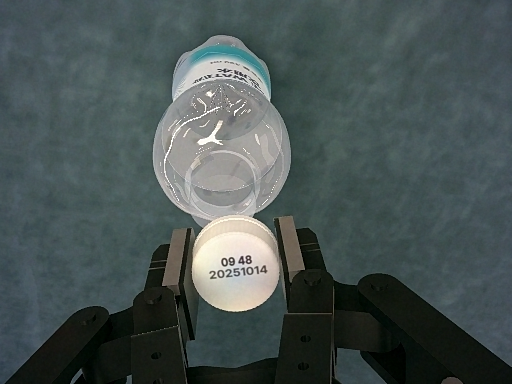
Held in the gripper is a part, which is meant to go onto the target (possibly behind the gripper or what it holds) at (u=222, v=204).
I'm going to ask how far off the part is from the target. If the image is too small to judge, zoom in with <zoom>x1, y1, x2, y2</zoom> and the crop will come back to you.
<zoom>130, 120, 350, 340</zoom>
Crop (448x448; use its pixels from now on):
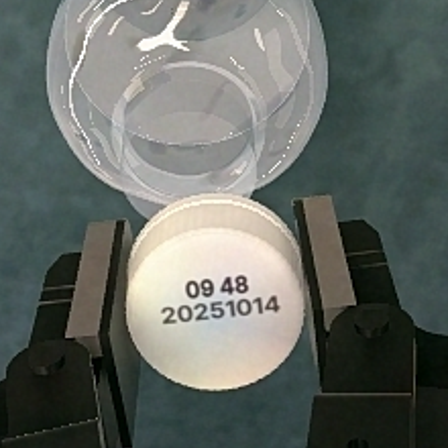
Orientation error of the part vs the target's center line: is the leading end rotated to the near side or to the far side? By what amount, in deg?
10 degrees to the far side
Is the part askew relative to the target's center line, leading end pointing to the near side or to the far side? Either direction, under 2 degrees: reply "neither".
Far side
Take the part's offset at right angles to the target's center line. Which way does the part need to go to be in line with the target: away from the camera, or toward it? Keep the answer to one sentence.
It needs to go toward the camera.
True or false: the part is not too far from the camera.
False
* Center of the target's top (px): [188, 172]
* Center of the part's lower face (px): [215, 275]
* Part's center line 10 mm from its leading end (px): [215, 300]
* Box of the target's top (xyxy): [120, 111, 257, 230]
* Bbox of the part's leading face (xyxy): [127, 192, 303, 354]
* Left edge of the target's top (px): [119, 174]
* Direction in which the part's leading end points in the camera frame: [-0.03, -0.31, 0.95]
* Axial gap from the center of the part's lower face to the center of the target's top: 17.7 mm
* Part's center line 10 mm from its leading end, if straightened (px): [217, 309]
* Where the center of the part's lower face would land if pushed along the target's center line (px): [213, 222]
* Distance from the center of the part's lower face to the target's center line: 11.5 mm
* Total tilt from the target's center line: 10 degrees
